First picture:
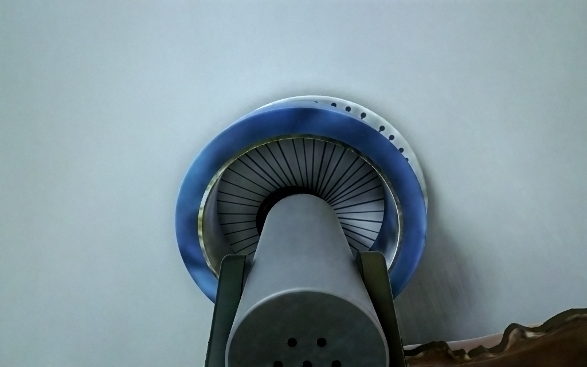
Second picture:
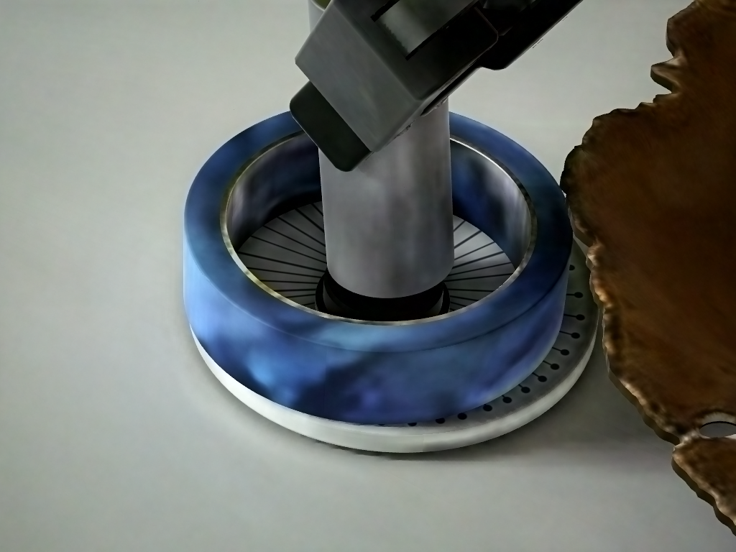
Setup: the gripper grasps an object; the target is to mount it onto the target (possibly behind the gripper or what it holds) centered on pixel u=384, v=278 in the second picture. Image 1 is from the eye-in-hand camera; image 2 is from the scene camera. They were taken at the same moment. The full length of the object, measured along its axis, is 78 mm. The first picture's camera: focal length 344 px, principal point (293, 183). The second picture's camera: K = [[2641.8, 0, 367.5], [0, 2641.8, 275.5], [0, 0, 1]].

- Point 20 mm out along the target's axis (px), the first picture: (292, 253)
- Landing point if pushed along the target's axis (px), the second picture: (390, 269)
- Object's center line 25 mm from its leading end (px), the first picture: (302, 254)
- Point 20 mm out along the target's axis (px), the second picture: (388, 216)
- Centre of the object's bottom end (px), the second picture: (390, 259)
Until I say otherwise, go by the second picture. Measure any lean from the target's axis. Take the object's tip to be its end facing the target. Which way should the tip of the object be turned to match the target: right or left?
Left
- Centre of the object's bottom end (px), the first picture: (302, 230)
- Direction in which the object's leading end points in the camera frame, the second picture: [0.05, 0.80, 0.60]
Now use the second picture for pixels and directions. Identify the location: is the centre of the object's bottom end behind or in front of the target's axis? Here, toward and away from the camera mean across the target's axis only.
Behind
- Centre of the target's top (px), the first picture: (293, 229)
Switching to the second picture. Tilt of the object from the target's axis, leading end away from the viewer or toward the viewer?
Toward
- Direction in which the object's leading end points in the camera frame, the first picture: [0.01, -0.19, 0.98]
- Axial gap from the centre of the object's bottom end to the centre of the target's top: 3.2 mm
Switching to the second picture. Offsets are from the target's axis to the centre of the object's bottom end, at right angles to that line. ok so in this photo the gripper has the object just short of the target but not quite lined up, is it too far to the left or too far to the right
too far to the right
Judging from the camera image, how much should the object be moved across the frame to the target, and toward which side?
1.3 mm toward the left
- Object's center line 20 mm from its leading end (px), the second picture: (386, 192)
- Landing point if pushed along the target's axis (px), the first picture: (302, 227)
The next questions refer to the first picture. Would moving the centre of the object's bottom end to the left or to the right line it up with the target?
Left
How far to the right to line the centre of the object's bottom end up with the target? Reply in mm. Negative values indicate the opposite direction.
-3.6
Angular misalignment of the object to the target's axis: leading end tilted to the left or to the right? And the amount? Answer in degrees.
0°
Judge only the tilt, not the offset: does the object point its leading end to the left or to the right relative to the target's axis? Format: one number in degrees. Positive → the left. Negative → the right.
0
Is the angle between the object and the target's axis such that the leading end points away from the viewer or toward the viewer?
Away
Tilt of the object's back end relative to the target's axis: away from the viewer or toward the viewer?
Toward
